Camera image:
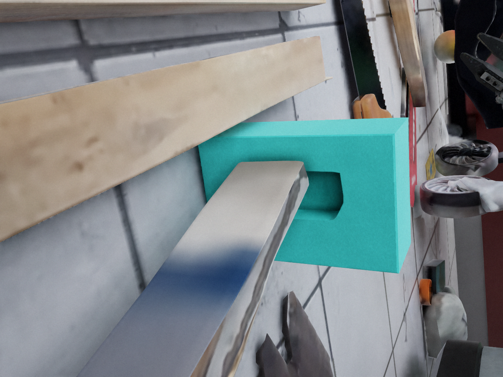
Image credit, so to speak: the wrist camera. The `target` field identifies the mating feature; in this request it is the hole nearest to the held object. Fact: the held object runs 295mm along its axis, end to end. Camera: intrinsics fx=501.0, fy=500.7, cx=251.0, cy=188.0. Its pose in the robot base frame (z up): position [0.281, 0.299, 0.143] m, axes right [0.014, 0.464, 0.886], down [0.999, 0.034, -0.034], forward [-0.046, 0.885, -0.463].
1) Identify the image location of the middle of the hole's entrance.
x=304, y=195

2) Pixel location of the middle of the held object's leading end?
x=274, y=179

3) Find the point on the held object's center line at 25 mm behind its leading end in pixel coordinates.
x=256, y=211

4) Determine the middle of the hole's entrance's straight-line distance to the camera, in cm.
23.3 cm

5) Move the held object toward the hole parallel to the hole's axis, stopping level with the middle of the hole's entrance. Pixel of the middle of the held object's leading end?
x=277, y=177

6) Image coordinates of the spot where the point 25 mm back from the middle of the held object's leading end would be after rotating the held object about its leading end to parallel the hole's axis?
x=250, y=197

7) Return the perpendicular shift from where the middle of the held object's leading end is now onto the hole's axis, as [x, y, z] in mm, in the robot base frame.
[8.9, 3.3, 12.1]

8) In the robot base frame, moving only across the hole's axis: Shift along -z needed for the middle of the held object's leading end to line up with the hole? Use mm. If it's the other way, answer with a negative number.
-12

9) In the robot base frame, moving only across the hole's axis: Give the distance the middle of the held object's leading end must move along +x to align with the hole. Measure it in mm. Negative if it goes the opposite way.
9

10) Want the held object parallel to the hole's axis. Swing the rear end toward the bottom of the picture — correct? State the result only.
No

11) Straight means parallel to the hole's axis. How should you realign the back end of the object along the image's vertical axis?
Tilt it up

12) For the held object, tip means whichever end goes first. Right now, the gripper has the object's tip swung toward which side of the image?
Left

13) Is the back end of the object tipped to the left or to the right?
right

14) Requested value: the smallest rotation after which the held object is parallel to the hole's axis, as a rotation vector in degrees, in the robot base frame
[2, 1, -15]

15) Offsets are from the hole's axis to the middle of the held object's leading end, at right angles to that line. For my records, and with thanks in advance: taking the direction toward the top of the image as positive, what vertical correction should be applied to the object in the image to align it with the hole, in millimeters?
-7 mm

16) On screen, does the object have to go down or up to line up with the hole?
Down

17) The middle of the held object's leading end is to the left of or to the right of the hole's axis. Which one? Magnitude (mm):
14 mm left

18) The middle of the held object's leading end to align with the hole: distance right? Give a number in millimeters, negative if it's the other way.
14
